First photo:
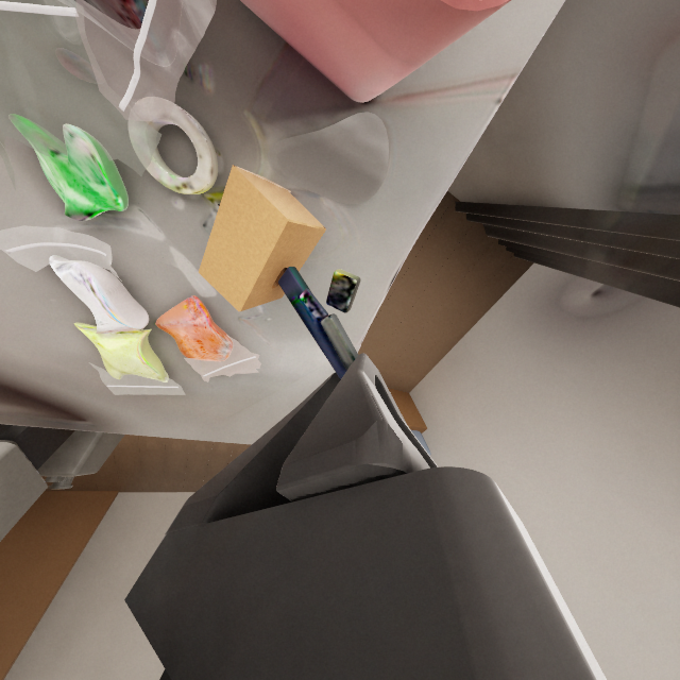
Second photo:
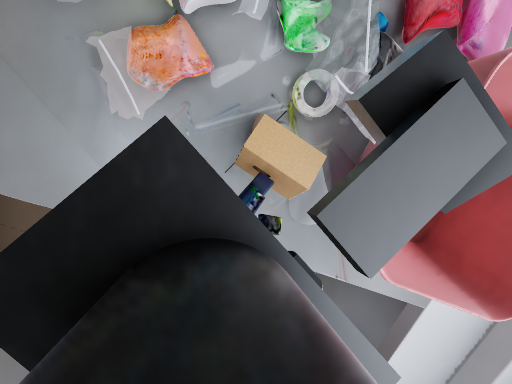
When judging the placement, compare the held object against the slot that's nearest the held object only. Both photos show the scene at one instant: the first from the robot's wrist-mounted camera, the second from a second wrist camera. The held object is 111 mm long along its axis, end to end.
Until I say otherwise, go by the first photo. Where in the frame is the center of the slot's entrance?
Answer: (280, 277)

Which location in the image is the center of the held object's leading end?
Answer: (285, 273)

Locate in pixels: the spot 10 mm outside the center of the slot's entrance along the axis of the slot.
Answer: (292, 290)

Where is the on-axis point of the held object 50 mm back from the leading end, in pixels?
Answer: (333, 350)

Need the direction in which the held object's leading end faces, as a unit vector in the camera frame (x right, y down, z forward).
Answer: [-0.53, -0.85, 0.03]

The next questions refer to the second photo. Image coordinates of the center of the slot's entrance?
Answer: (261, 171)

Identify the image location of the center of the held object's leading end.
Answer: (267, 177)

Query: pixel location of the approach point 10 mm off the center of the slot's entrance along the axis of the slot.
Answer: (255, 182)

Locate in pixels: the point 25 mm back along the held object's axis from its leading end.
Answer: (247, 200)

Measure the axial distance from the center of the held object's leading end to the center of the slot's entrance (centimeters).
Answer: 0.25 cm

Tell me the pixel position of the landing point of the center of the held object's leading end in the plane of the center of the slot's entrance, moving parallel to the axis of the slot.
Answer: (268, 175)

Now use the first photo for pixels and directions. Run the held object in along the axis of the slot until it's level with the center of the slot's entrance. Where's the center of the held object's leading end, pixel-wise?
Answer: (282, 270)

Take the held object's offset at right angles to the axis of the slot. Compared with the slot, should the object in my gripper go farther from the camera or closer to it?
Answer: It should go farther from the camera.

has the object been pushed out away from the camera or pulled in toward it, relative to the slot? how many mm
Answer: pulled in toward the camera, 5.1 mm

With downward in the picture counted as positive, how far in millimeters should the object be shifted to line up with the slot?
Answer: +4.0 mm

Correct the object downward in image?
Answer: Yes

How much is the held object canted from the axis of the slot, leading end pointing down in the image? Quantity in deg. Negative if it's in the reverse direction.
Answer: -13

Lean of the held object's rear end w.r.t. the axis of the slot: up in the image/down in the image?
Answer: Down

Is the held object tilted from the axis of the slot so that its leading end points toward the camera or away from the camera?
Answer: Away

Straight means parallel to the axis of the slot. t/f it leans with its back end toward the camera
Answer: true

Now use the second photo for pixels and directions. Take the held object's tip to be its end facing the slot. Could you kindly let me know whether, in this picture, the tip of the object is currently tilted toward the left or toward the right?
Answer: The tip is tilted toward the right.
